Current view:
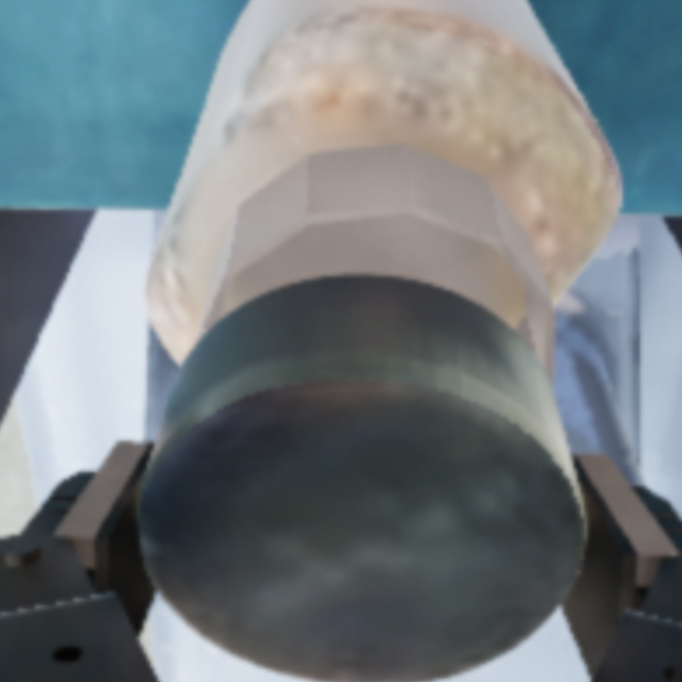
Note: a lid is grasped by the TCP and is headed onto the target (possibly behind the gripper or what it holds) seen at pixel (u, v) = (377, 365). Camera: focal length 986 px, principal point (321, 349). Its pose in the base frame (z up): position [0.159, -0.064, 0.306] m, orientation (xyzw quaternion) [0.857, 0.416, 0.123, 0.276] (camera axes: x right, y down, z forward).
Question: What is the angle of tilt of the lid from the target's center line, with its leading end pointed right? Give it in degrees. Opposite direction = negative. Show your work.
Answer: Leading end at (361, 439)
20 mm back along its center line: (360, 533)
If it were straight, that would be at (363, 532)
The difference has a component of 3.0 px left
At about 7.14 px/mm, that's 3.0 / 7.14 = 0.4 mm
Its rear end leans asin(0.4 / 20) = 1° that way, so its leading end points right
Answer: 1
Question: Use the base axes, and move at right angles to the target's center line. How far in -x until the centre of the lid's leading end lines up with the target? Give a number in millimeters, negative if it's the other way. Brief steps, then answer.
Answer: Move right ≈ 2.9 mm, along [0.58, 0.81, 0.00]
Move away from the camera ≈ -11.5 mm, along [0.81, -0.58, 0.00]
x: 2.9 × 0.58 + -11.5 × 0.81 = -7.6 mm
Answer: 7.6
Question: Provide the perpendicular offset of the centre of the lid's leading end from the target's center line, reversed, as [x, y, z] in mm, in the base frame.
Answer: [-7.7, 9.1, 0.0]
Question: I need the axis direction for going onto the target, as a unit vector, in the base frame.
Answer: [0.00, 0.00, -1.00]
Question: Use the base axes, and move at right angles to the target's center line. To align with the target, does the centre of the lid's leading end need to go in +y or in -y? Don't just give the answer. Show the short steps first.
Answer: Move right ≈ 2.9 mm, along [0.58, 0.81, 0.00]
Move away from the camera ≈ -11.5 mm, along [0.81, -0.58, 0.00]
y: 2.9 × 0.81 + -11.5 × -0.58 = 9.0 mm
Answer: +y
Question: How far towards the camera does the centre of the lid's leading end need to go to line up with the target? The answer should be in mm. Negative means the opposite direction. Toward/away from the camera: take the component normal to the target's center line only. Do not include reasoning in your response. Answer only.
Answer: 11.5
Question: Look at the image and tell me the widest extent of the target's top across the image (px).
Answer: 357 px
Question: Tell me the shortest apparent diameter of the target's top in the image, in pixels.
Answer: 290 px
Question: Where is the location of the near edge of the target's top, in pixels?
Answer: (373, 203)
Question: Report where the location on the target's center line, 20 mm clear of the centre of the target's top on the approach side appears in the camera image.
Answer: (381, 452)
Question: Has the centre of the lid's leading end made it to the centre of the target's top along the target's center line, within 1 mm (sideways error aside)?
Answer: no
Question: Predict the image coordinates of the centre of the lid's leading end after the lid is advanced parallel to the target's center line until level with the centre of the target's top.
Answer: (360, 424)
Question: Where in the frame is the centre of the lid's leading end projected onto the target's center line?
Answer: (378, 379)
